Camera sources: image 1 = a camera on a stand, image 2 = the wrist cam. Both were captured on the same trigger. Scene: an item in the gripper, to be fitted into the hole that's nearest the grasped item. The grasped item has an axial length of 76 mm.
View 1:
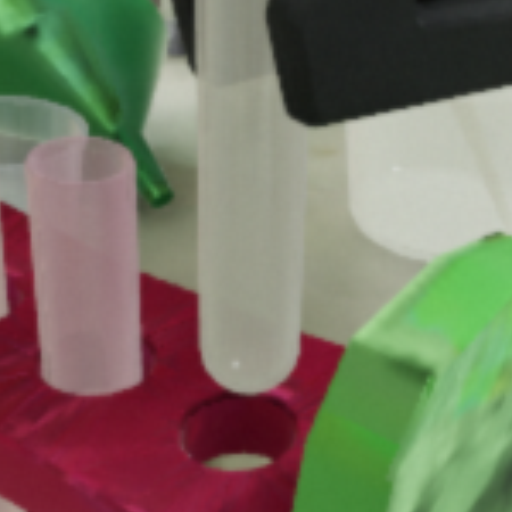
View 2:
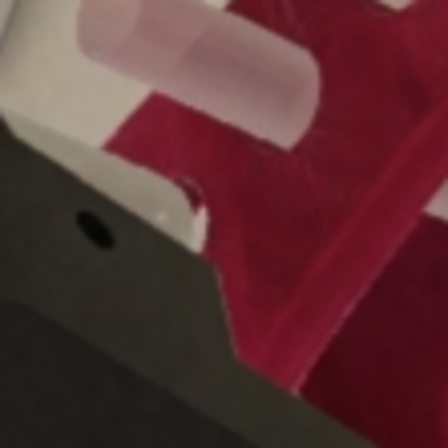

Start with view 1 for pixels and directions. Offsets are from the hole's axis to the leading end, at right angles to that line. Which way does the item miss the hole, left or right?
right

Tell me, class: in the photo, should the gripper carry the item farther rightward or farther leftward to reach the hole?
It should carry it farther leftward.

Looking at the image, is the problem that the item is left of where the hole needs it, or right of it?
It's right of it.

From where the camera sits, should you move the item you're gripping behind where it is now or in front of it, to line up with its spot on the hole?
In front

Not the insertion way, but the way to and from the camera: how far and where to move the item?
5.6 mm closer to the camera
